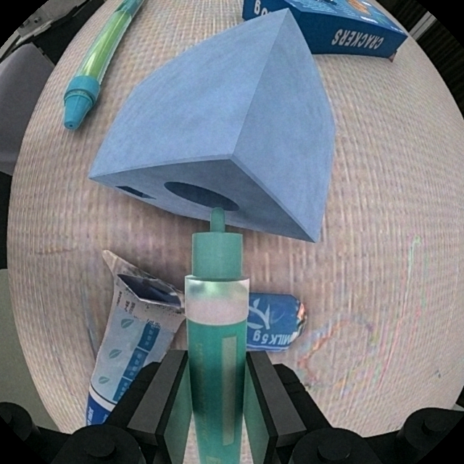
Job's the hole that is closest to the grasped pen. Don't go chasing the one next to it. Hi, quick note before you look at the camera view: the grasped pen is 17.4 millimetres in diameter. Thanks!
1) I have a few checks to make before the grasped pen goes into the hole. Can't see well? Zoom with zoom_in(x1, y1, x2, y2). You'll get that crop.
zoom_in(80, 180, 350, 450)
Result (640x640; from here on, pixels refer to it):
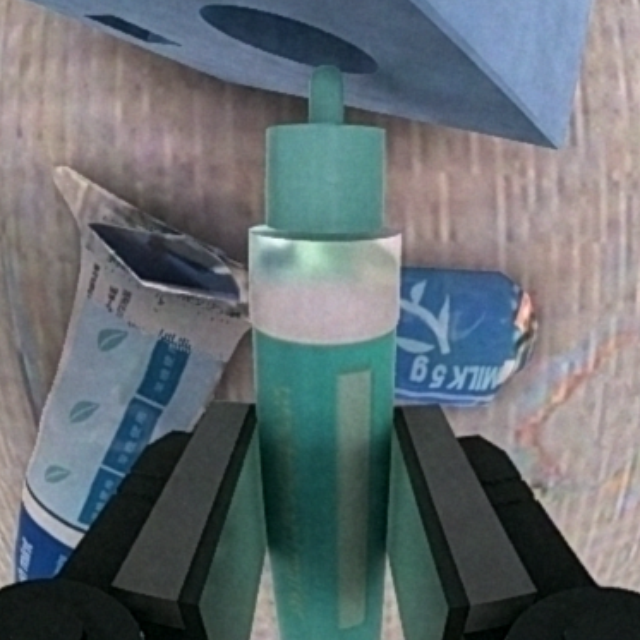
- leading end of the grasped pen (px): [327, 64]
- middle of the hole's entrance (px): [288, 42]
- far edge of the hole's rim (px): [286, 58]
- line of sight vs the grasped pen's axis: 77°
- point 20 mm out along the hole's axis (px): [237, 206]
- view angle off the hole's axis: 78°
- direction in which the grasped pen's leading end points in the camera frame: [0.01, -0.99, 0.10]
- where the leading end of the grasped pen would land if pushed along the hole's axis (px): [330, 55]
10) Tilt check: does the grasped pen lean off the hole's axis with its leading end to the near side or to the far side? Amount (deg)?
3° to the far side
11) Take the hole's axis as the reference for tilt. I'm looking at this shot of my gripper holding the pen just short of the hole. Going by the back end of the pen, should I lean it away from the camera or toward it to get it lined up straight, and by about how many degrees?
Away from the camera, 3°
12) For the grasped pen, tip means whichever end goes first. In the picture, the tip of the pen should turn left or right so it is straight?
right
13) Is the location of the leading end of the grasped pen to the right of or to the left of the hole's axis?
right
